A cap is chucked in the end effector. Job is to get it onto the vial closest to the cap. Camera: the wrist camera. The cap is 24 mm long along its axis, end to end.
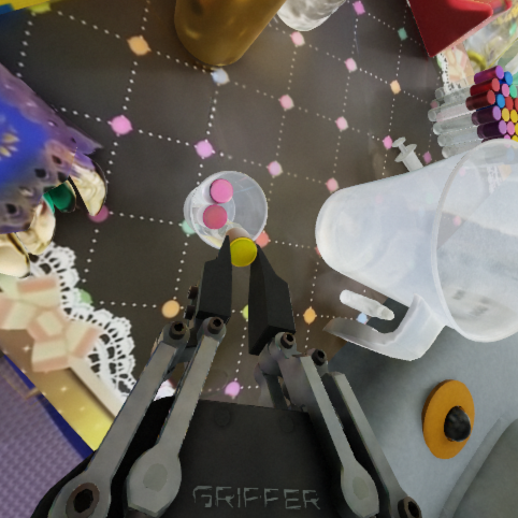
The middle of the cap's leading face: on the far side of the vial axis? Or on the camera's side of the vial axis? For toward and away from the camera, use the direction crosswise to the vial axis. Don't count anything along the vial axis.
Camera's side

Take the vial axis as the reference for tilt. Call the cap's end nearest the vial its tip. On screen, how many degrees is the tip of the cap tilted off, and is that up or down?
12.0°, up

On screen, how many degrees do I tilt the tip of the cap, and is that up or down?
12.0°, down

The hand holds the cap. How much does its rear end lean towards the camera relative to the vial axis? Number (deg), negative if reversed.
6.6
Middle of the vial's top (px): (234, 231)
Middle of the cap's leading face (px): (236, 240)
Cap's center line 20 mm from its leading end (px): (241, 250)
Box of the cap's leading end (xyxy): [222, 227, 250, 254]
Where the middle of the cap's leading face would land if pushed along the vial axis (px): (226, 237)
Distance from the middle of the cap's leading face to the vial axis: 6.7 mm
